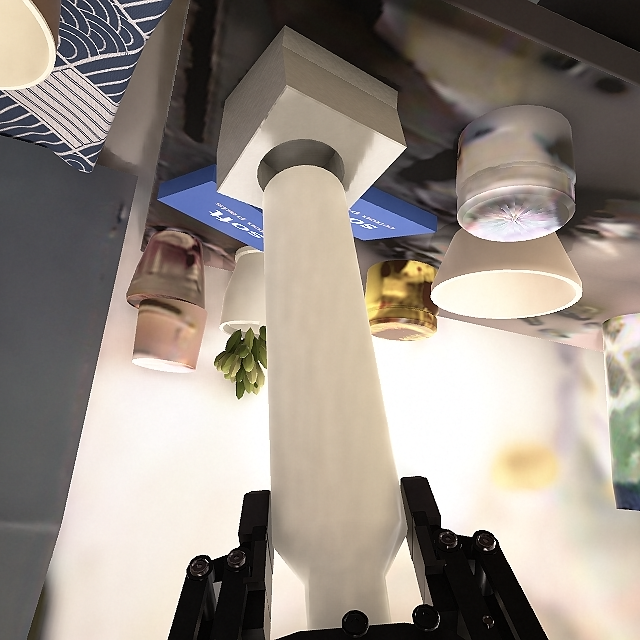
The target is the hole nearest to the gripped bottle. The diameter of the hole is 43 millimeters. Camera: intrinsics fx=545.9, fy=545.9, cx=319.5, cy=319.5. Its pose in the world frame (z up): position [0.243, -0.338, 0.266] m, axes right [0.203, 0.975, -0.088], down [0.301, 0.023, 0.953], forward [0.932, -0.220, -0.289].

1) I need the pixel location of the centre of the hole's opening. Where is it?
[301, 174]
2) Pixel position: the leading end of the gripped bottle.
[304, 200]
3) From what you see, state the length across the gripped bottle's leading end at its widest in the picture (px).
83
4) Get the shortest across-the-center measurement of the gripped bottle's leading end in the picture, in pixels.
67
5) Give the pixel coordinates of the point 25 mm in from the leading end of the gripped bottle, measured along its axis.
[307, 233]
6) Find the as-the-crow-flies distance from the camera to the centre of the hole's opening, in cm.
27.8 cm
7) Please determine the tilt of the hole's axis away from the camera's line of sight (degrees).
43
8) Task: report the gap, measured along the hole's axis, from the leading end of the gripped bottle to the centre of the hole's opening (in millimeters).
5.2
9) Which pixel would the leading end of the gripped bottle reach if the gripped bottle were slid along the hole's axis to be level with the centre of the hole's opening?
[303, 193]
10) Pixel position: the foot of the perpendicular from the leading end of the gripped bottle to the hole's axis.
[302, 182]
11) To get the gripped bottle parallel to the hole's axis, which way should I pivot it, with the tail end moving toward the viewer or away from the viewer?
away
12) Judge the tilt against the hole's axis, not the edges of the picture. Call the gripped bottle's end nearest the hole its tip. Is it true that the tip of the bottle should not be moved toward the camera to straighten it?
No
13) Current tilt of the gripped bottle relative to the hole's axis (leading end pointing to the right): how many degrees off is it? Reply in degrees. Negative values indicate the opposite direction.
0
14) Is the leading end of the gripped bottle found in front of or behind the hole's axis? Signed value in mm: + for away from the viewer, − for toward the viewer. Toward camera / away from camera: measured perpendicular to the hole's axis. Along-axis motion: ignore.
+12.7
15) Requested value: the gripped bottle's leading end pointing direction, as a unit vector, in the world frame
[0.35, -0.24, -0.90]
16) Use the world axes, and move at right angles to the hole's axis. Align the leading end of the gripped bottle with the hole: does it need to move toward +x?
no
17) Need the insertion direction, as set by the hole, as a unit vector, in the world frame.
[0.22, -0.23, -0.95]
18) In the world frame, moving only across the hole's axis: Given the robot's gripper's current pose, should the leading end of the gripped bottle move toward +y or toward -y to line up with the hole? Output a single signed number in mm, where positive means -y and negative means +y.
-1.5
